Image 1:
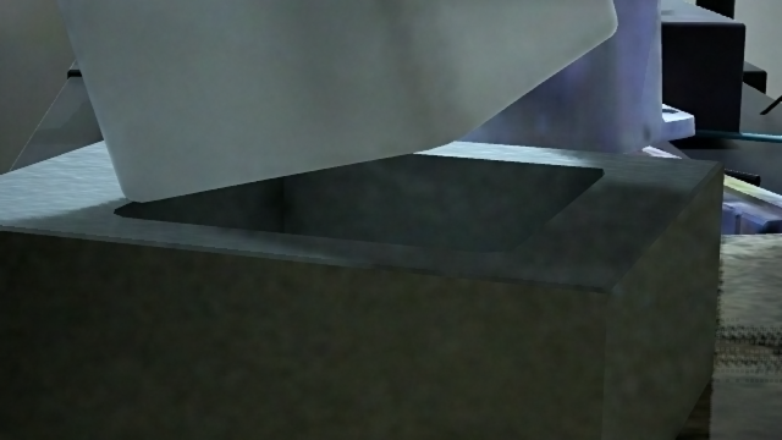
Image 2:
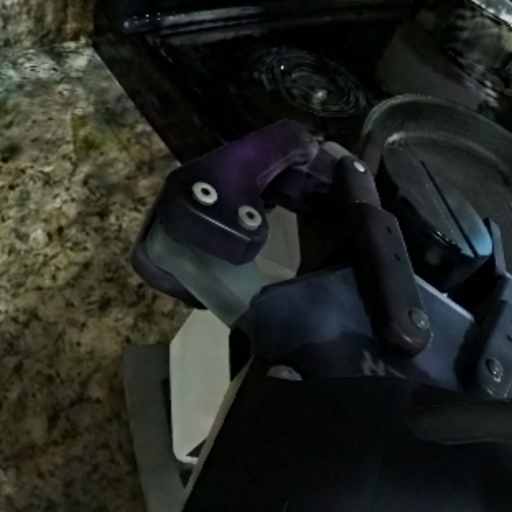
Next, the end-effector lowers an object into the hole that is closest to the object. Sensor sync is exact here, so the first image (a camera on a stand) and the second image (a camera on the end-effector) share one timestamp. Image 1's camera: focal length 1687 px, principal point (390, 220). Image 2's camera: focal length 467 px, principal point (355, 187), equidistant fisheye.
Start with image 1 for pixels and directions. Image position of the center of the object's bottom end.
(381, 116)
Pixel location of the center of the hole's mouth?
(374, 190)
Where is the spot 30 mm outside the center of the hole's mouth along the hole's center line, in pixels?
(375, 32)
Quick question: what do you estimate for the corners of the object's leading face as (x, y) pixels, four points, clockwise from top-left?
(117, 209), (328, 92), (629, 27), (453, 148)
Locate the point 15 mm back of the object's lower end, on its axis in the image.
(356, 39)
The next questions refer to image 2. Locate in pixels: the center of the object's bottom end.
(229, 407)
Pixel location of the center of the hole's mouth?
(230, 419)
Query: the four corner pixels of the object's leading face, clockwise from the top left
(168, 340), (274, 363), (295, 471), (172, 461)
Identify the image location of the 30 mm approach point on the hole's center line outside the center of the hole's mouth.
(241, 405)
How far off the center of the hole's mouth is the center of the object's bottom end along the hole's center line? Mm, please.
15.0 mm
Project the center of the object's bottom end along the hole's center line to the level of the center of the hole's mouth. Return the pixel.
(225, 414)
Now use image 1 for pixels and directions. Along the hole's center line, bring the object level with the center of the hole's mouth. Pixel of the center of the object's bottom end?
(380, 195)
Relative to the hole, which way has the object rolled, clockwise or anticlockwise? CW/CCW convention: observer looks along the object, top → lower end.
Clockwise
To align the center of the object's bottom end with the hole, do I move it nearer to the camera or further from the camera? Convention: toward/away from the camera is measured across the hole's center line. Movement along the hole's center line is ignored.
Further
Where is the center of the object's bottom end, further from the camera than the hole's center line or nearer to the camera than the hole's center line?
Nearer
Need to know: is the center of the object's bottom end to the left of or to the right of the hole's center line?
Right
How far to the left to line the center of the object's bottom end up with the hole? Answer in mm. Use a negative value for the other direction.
1.2
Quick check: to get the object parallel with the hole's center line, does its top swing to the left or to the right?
Right
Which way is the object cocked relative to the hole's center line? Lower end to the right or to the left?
Right
